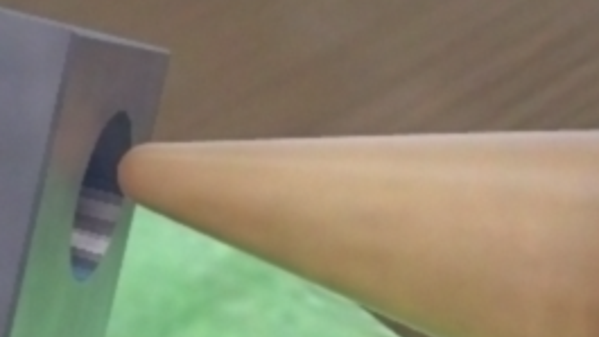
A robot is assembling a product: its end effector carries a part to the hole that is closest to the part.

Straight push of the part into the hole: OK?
Not yet. Swing the part's rear end 3° down in the image, pivoting on its leading end. Shift the part 3.2 mm down in the image and 1.5 mm away from the camera. Then guide it straight in.
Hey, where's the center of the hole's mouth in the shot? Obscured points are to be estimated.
[102, 197]
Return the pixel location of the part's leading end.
[118, 169]
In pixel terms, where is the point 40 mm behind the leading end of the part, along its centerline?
[502, 246]
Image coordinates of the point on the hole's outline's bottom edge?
[80, 282]
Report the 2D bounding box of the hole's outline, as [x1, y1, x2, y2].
[70, 110, 131, 281]
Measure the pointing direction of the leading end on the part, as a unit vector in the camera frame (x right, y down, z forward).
[-0.97, -0.21, 0.13]
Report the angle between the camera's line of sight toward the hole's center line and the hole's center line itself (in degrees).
76°
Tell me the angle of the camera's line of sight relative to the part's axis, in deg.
75°
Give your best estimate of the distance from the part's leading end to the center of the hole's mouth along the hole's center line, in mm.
1.4 mm
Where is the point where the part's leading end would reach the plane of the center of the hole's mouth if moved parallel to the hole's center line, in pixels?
[106, 165]
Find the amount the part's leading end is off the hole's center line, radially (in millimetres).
3.5 mm
